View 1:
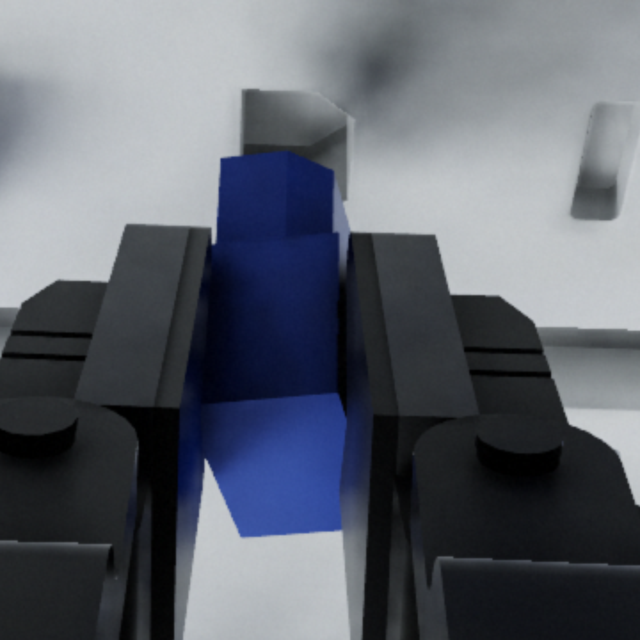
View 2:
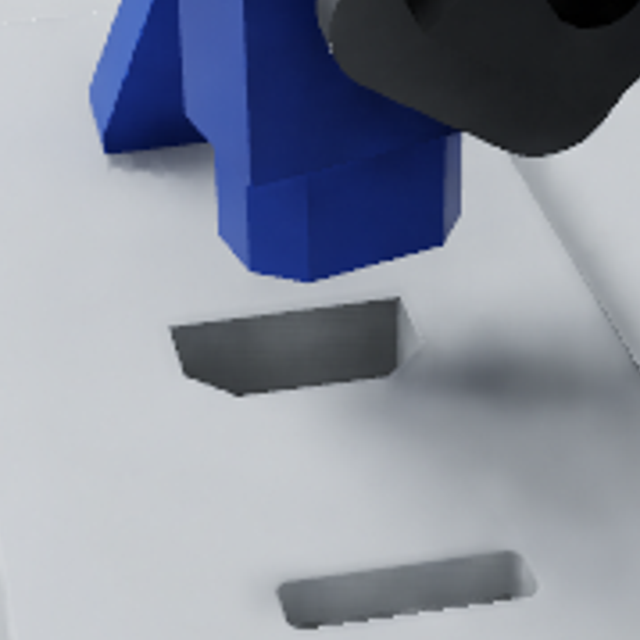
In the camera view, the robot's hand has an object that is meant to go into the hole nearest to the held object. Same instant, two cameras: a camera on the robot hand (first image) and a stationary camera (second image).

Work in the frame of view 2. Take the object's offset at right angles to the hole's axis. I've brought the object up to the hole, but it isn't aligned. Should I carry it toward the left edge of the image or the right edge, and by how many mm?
The left edge, 3.9 mm
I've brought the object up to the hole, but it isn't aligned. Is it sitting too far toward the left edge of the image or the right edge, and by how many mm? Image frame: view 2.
The right edge, 3.9 mm
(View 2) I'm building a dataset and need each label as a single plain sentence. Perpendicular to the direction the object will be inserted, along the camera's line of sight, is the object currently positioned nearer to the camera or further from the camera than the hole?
It is positioned further from the camera.
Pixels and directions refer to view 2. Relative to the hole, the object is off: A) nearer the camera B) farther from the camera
B
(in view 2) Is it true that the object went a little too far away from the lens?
Yes
